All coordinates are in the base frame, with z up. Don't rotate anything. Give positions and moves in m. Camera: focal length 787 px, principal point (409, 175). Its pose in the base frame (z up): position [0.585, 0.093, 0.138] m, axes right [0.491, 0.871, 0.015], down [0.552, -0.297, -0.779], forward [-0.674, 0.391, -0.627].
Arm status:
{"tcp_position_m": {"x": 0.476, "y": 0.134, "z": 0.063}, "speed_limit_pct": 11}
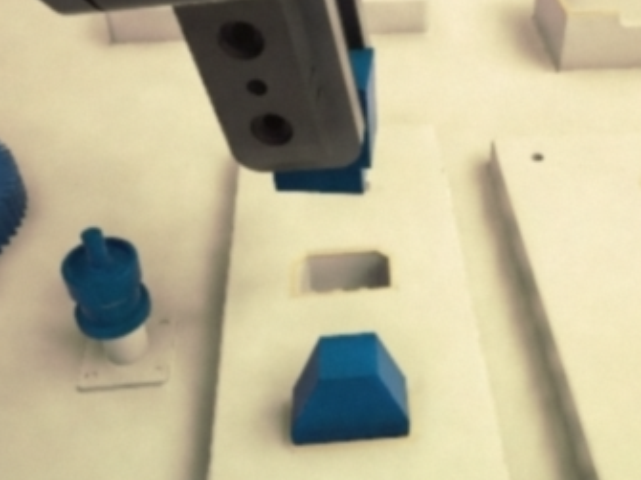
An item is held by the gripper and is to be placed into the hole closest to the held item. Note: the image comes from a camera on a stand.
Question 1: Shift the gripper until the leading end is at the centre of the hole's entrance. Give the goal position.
{"x": 0.475, "y": 0.137, "z": 0.036}
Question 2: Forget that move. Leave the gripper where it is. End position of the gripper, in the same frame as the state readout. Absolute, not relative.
{"x": 0.476, "y": 0.134, "z": 0.063}
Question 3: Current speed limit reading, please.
11%
